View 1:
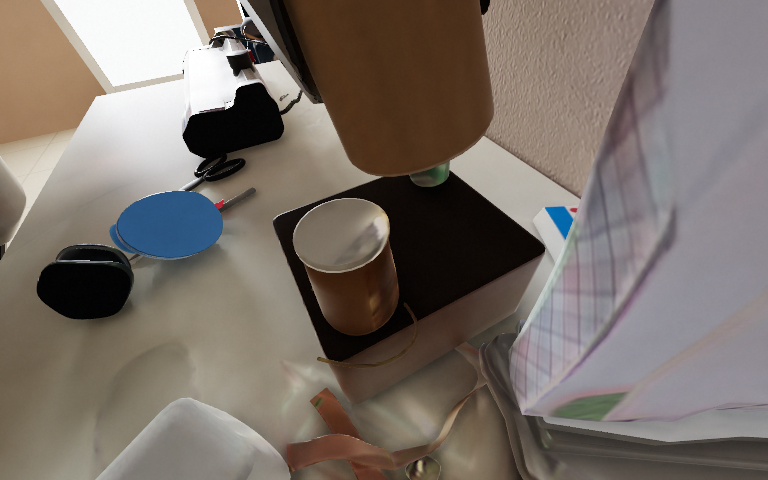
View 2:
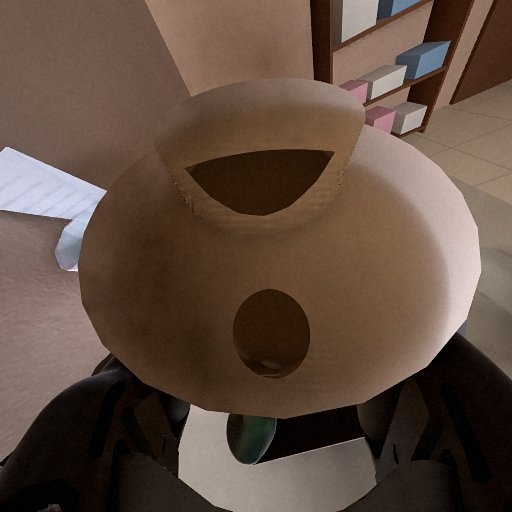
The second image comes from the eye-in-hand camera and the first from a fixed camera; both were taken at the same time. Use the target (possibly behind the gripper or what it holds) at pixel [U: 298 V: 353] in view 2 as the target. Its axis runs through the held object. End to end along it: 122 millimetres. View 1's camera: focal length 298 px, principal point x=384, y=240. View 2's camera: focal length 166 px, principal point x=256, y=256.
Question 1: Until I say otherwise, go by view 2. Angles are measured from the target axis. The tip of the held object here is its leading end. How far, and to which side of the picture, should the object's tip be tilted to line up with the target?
14° to the right

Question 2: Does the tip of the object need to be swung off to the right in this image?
Yes.

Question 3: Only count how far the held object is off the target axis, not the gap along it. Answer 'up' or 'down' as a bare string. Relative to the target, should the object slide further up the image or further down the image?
down

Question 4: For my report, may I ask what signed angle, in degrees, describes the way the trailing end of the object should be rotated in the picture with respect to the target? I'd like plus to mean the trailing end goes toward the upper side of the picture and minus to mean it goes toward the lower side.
+6°

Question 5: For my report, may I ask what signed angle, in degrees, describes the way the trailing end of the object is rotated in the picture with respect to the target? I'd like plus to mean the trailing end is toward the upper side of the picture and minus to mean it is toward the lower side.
-6°

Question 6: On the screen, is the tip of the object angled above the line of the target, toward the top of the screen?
Yes

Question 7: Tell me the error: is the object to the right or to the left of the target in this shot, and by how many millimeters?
To the left, 7.7 millimeters

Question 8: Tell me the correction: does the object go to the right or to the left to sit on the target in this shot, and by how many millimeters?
To the right, 7.7 millimeters
